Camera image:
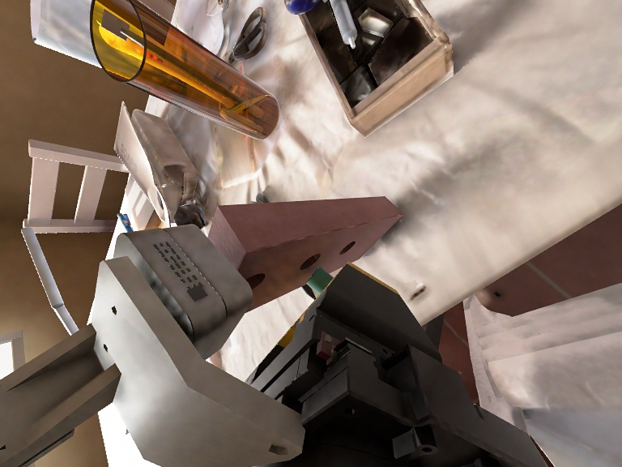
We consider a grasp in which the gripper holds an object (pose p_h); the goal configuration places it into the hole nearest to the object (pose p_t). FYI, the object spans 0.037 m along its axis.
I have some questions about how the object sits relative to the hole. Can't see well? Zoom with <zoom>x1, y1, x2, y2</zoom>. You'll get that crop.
<zoom>260, 220, 360, 320</zoom>
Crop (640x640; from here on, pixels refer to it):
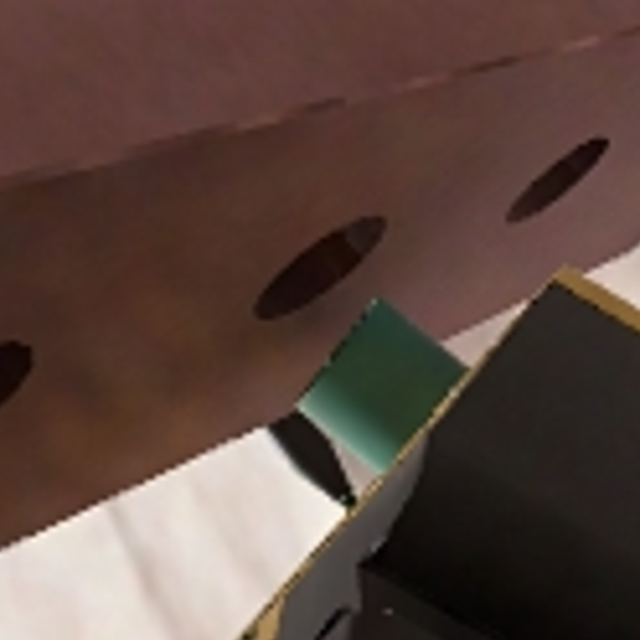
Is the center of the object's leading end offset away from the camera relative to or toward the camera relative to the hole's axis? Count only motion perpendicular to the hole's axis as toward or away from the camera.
away
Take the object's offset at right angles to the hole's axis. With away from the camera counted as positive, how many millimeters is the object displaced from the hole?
9 mm
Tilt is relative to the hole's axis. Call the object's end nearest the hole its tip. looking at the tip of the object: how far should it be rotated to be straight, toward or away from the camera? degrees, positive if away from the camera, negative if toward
+13.9°
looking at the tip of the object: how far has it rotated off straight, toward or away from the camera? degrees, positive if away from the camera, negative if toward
-13.9°
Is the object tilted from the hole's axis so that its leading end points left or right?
left
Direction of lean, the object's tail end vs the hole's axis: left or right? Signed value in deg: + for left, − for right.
-14.4
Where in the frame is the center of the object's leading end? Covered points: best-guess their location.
(336, 348)
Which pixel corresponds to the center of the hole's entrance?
(321, 268)
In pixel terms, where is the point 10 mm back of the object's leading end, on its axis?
(407, 406)
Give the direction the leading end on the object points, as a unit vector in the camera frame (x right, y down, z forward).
[-0.78, -0.61, 0.11]
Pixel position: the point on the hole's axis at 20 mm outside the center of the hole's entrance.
(437, 422)
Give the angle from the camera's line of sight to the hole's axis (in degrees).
73.7
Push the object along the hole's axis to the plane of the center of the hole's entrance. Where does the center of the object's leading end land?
(306, 308)
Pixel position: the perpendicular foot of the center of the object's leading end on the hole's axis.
(352, 310)
